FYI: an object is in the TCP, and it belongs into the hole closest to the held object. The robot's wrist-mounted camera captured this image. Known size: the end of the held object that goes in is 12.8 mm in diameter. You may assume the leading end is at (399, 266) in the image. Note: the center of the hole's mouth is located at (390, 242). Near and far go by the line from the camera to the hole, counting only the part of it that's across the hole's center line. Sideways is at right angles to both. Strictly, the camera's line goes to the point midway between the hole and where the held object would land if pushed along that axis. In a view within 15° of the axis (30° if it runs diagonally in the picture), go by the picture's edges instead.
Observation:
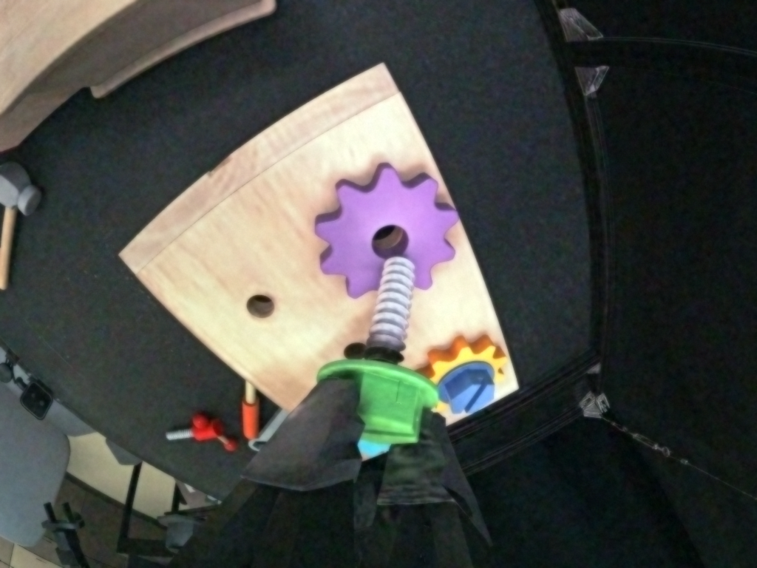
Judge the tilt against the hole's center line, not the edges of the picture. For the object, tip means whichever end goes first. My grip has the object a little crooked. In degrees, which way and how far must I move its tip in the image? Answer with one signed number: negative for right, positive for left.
25°

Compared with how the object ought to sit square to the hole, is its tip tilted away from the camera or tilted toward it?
Toward it

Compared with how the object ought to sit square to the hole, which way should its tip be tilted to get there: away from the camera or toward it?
Away from the camera

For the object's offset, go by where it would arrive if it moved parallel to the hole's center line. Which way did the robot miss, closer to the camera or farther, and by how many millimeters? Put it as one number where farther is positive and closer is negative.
+8.4 mm

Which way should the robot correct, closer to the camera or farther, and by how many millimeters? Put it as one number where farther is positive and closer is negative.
-8.4 mm

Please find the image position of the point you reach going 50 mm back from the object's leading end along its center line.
(374, 398)

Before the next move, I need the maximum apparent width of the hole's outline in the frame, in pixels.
37 px

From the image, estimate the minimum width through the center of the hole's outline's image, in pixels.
32 px

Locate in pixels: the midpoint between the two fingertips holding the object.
(375, 396)

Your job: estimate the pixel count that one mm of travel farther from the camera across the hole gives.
2.5

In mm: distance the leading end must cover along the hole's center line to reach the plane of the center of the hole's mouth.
3.7 mm

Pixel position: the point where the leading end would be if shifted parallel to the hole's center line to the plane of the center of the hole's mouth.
(397, 261)

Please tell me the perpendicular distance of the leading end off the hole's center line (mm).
8.4 mm
